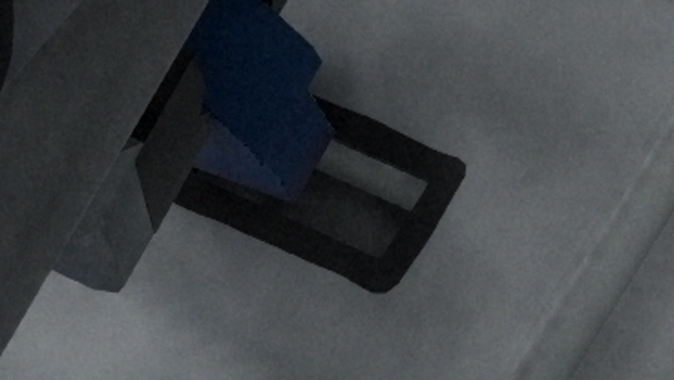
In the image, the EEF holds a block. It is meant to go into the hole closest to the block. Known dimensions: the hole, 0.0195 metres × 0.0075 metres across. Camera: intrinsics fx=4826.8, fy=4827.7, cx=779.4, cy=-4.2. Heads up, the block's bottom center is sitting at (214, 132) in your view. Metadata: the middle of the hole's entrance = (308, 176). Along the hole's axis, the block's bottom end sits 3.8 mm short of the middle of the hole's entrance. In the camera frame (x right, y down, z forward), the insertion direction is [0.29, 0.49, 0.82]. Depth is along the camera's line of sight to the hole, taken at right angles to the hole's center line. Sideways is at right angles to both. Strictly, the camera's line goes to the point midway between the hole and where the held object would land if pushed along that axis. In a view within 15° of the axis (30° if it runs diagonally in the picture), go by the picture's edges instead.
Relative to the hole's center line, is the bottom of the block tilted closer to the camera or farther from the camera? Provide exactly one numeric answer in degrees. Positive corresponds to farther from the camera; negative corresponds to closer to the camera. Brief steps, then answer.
Bottom at (214, 132)
10 mm back along its center line: (173, 70)
If it were straight, that would be at (163, 71)
The difference has a component of 6.0 px closer to the camera
At about 10.42 px/mm, that's 6.0 / 10.42 = 0.6 mm
Its top leans asin(0.6 / 10) = 3° that way, so its bottom points farther from the camera
Final answer: 3
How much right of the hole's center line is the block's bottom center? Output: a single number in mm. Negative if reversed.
-3.4
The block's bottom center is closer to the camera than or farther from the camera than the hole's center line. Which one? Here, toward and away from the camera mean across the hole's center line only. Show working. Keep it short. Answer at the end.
Bottom at (214, 132), hole at (308, 176)
Gap along the axis ≈ 3.8 mm
Pushed straight in, it lands at (233, 154)
Its miss has a component of 64.9 px farther from the camera
Scale that way ≈ 10.36 px/mm
Offset = 64.9 / 10.36 = 6.3 mm
Final answer: Farther
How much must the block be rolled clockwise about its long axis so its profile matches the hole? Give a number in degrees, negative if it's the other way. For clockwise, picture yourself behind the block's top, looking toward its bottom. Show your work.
Across its bottom, its midline runs from (194, 167) to (235, 96)
Matched to the hole, that would run from (191, 166) to (238, 97)
So it's rolled about 5° counterclockwise
Final answer: 5
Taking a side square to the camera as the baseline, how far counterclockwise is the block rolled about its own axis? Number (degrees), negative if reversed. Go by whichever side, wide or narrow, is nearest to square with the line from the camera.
31
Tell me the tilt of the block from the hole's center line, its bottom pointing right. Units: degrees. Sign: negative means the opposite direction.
-4
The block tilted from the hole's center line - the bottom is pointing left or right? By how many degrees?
Left, 4°
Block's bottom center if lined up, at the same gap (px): (290, 154)
